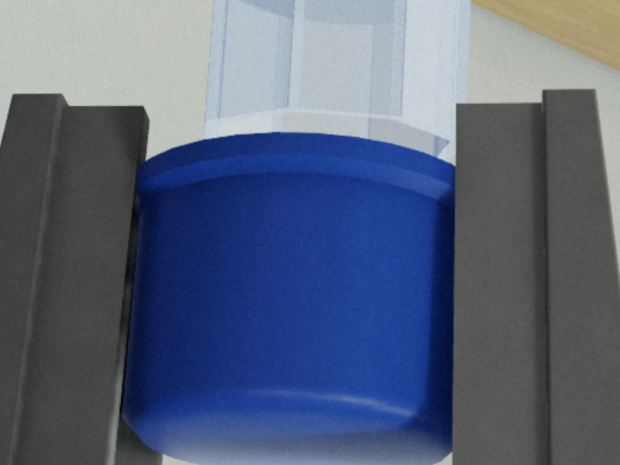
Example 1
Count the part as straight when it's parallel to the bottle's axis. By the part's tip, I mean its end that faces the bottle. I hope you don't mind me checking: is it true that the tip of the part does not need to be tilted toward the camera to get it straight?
No

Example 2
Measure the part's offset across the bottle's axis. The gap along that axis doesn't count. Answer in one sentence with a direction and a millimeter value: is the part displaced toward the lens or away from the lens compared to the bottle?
It is displaced 11.9 mm toward the lens.

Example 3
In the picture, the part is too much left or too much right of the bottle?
Too much left

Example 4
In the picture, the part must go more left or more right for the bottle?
More right

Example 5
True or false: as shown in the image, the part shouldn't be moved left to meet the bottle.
True
